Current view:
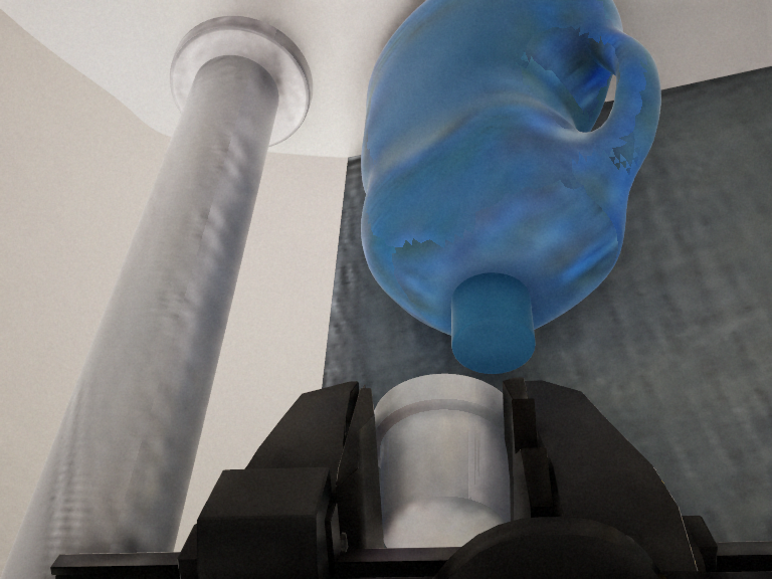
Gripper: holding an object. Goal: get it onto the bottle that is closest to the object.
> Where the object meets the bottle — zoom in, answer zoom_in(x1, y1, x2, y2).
zoom_in(250, 159, 670, 579)
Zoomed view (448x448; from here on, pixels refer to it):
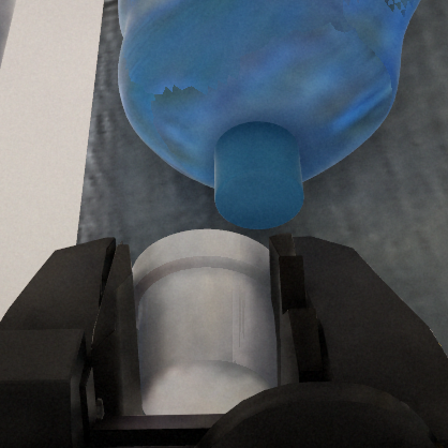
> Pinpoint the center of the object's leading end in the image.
[207, 282]
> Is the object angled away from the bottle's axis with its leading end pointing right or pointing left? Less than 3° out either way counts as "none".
none
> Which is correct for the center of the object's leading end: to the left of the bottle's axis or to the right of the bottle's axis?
left
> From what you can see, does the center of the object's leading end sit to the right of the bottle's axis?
no
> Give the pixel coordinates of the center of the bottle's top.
[259, 201]
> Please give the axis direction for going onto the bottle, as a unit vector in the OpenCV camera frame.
[0.05, -0.69, 0.73]
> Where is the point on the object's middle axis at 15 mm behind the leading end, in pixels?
[207, 356]
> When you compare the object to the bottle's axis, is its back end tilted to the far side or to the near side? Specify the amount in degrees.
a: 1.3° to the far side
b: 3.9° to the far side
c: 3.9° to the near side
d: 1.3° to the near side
c
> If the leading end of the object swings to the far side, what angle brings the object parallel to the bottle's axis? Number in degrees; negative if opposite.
-3.9
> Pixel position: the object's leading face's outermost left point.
[130, 283]
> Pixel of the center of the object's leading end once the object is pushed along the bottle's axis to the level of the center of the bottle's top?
[206, 211]
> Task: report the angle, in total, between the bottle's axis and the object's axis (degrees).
3.9
